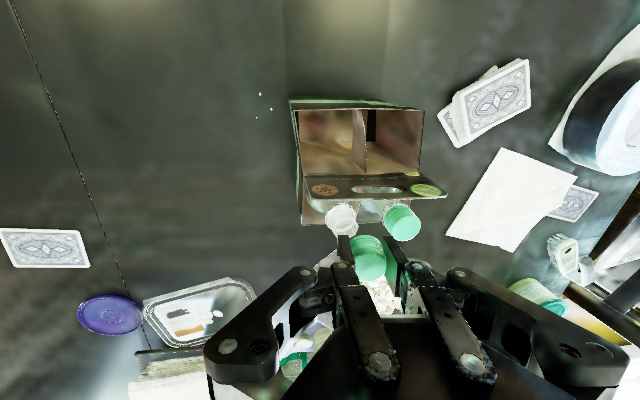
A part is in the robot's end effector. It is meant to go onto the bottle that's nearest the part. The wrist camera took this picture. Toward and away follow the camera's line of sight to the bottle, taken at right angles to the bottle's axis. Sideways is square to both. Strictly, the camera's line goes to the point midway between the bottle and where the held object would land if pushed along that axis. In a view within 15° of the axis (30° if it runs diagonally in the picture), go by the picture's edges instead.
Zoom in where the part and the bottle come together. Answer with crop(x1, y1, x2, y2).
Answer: crop(300, 190, 400, 290)
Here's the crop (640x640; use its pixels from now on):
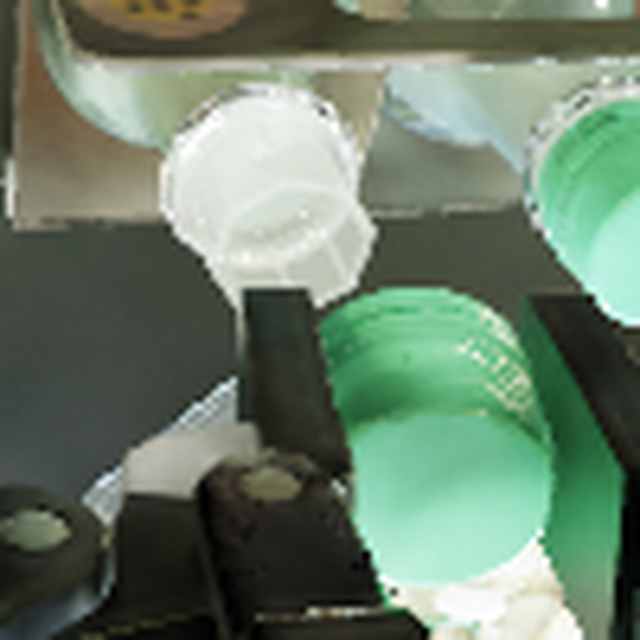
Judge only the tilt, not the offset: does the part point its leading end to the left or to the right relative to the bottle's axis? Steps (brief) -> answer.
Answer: Leading end at (407, 380)
10 mm back along its center line: (420, 444)
If it were straight, that would be at (437, 442)
The difference has a component of 16.1 px to the left
At about 9.84 px/mm, that's 16.1 / 9.84 = 1.6 mm
Its rear end leans asin(1.6 / 10) = 9° that way, so its leading end points to the right
So: Right
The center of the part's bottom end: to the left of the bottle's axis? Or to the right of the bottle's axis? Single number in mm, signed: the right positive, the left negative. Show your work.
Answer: Leading end at (407, 380), bottle at (292, 250)
Gap along the axis ≈ 28.4 mm
Pushed straight on, it lands at (336, 233)
Its miss has a component of 47.3 px to the right
Scale that way ≈ 8.18 px/mm
Offset = 47.3 / 8.18 = 5.8 mm
So: 5.8
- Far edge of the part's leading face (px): (443, 461)
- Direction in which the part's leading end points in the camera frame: [0.01, -0.49, 0.87]
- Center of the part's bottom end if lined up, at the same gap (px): (356, 398)
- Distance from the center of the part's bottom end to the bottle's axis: 5.8 mm
